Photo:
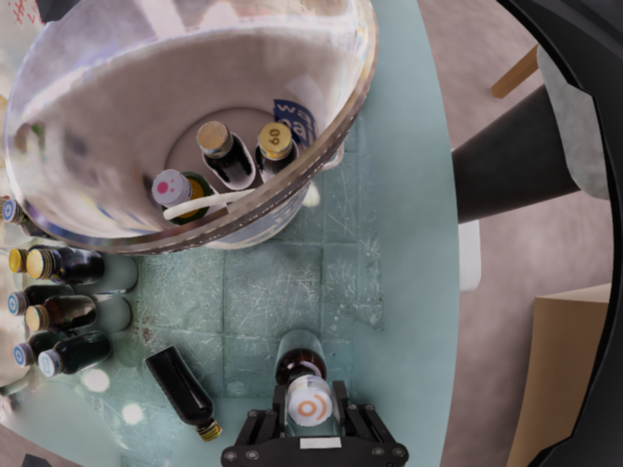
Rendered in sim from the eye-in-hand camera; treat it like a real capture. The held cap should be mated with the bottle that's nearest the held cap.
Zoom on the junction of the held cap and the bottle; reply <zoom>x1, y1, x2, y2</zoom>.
<zoom>250, 340, 350, 440</zoom>
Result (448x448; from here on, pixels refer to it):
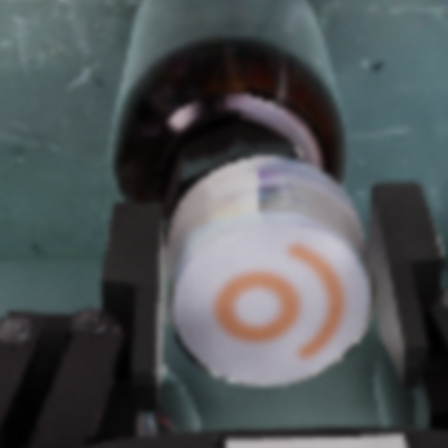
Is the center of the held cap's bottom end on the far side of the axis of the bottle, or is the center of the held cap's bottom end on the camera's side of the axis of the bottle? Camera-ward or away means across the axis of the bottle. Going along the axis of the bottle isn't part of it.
Camera's side
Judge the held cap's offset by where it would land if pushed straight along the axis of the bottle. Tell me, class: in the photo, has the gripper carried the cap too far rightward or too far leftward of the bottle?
It has carried it too far rightward.
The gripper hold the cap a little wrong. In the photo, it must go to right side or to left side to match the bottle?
Left side
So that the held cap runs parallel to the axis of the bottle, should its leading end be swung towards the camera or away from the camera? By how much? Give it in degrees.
0 degrees
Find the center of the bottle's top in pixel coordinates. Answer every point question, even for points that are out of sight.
(244, 227)
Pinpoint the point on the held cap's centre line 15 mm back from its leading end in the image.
(268, 288)
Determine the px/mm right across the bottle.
6.1
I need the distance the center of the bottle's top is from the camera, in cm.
22.8 cm
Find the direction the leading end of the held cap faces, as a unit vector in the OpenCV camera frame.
[-0.06, 0.11, 0.99]
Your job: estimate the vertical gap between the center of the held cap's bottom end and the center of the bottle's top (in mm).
12.6
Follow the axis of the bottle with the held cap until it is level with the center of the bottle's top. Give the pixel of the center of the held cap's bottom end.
(259, 216)
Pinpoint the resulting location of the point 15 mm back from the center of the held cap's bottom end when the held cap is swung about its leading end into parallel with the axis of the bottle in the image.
(268, 288)
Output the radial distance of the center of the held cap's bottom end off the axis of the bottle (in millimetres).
3.3
